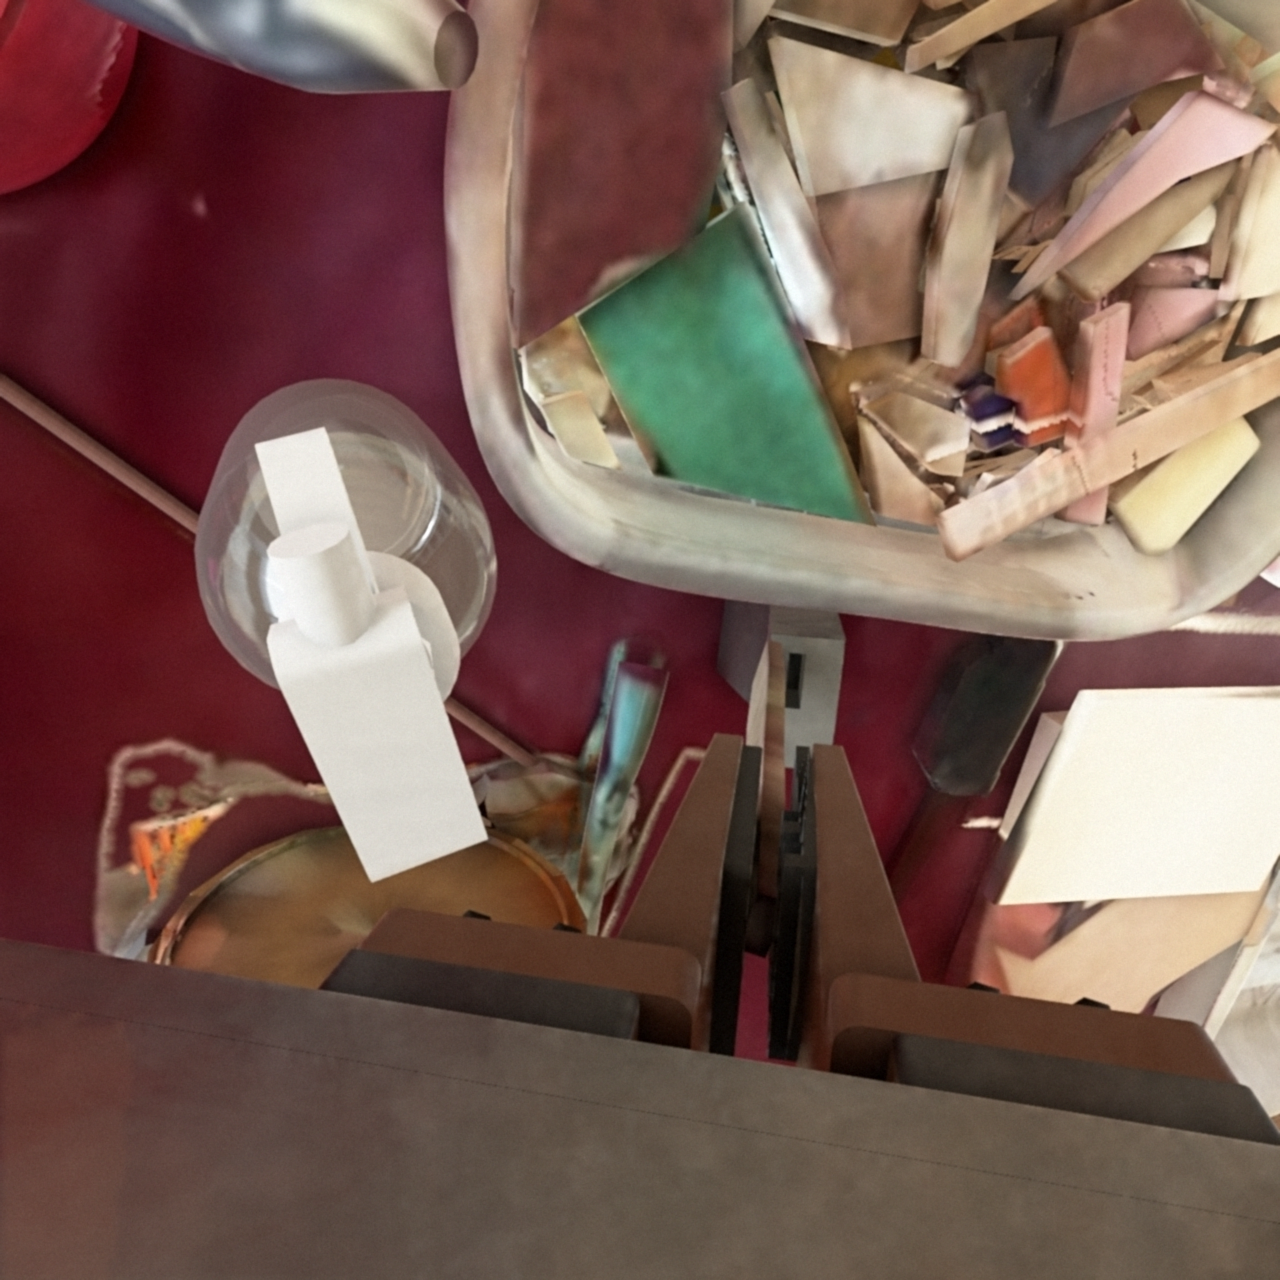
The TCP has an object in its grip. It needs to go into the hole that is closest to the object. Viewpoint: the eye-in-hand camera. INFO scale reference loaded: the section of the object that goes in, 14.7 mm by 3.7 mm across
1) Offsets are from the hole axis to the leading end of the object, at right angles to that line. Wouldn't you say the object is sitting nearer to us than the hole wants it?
Yes
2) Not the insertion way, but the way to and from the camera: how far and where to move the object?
7.1 mm farther from the camera
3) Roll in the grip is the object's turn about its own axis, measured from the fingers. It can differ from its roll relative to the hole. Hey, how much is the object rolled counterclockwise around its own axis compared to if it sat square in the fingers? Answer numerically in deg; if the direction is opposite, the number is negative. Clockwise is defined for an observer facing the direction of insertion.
-13
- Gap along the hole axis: 6.7 mm
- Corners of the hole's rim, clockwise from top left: [789, 652], [806, 654], [800, 709], [783, 707]
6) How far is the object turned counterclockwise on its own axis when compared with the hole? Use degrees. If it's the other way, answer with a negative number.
-13
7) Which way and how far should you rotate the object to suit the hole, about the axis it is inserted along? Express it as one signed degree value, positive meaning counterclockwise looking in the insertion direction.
+13°
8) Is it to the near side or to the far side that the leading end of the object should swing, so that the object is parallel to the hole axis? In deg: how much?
1° to the near side
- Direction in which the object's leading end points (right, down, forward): [0.15, -0.26, 0.95]
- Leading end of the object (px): [767, 663]
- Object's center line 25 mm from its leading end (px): [766, 694]
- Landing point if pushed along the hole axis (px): [767, 655]
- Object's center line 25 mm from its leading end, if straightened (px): [766, 696]
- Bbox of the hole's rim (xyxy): [783, 652, 806, 709]
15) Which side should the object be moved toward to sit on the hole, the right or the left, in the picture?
right
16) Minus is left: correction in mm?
7.0 mm
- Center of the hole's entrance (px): [794, 681]
